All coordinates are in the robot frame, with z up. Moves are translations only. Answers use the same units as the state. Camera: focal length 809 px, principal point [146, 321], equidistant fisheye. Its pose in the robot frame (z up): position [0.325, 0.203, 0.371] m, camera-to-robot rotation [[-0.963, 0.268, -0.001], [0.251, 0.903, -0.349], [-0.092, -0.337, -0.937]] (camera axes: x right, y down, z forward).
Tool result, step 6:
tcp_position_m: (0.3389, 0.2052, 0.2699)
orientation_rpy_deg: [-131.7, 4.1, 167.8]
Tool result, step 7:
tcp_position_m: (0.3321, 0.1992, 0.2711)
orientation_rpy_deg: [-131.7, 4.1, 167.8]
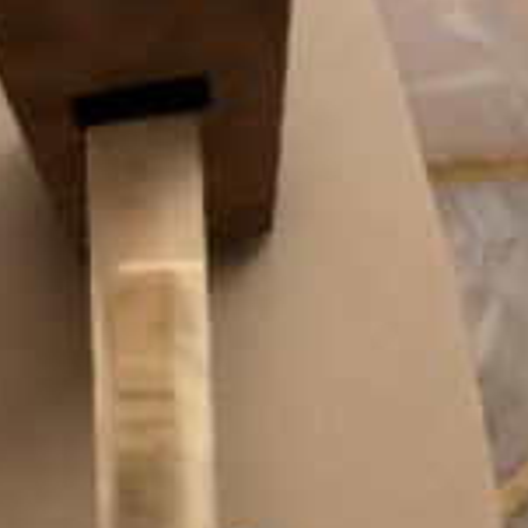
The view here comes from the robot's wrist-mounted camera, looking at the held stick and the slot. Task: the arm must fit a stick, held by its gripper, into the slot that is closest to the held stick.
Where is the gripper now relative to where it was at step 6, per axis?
(-0.0068, -0.0060, 0.0012)

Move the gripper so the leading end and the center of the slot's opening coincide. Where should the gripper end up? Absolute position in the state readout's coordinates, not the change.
(0.3320, 0.1969, 0.2730)

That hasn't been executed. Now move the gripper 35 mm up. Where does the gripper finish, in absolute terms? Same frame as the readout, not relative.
(0.3321, 0.1992, 0.3061)
